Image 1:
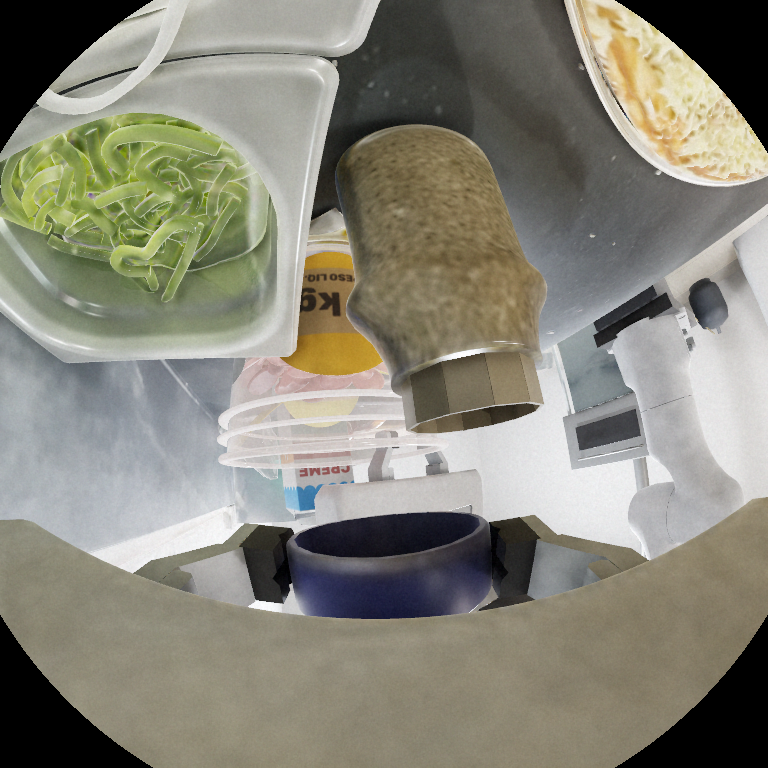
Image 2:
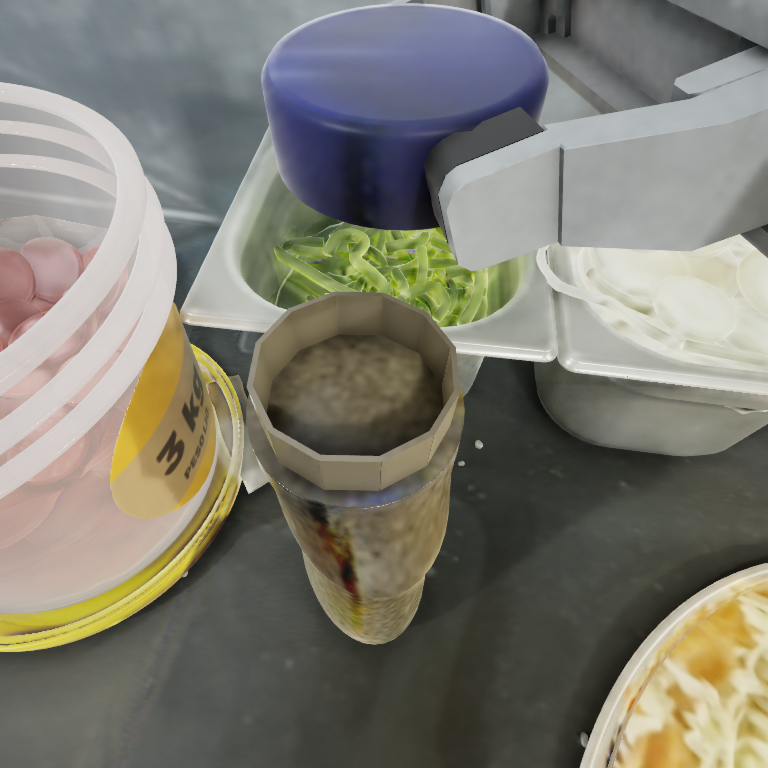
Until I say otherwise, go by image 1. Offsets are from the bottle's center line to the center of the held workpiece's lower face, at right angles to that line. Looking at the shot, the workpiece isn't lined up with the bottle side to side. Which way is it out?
Left
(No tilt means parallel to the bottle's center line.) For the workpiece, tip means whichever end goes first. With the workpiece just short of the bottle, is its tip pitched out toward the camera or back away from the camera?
Out toward the camera
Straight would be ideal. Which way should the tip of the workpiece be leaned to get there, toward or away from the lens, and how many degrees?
Away from the lens, 2.5°
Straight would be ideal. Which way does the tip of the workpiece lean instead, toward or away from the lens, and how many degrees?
Toward the lens, 2.5°
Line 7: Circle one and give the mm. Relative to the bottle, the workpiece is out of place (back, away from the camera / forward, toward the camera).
Forward, toward the camera, 23.0 mm
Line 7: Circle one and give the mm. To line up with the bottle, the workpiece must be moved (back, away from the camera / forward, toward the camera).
Back, away from the camera, 23.0 mm
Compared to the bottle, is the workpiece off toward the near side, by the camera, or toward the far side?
Toward the near side, 23.0 mm.
